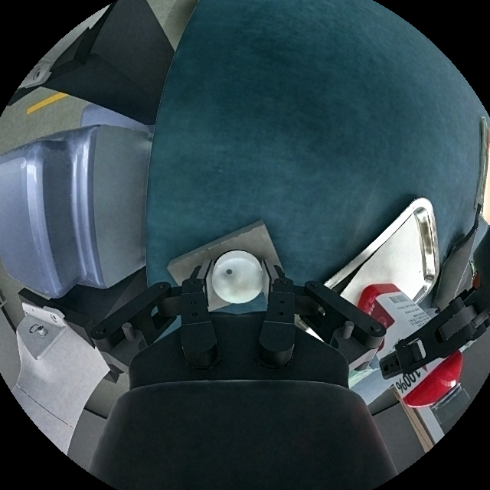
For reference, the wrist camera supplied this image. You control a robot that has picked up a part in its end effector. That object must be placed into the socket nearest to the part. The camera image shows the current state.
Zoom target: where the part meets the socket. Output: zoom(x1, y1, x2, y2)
zoom(200, 230, 300, 330)
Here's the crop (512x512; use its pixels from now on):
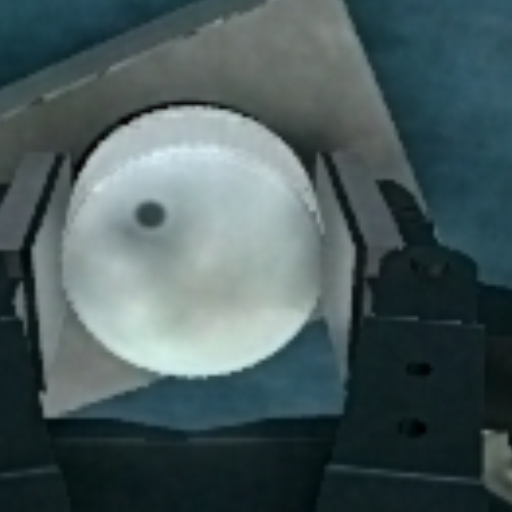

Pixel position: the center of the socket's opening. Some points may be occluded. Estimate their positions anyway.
(189, 214)

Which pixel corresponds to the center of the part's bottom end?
(192, 220)

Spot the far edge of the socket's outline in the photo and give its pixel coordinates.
(193, 314)

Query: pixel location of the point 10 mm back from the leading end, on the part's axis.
(193, 247)

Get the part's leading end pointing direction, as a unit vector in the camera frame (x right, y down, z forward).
[-0.05, -0.30, 0.95]

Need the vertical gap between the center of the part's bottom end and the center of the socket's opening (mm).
2.7

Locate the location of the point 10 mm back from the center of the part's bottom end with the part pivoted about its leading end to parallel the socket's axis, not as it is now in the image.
(194, 252)

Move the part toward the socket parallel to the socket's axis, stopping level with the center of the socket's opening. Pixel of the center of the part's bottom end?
(192, 212)

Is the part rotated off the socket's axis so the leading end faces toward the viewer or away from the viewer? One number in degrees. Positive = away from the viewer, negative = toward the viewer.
5

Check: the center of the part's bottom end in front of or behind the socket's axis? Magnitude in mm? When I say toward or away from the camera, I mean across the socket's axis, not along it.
0.3 mm in front
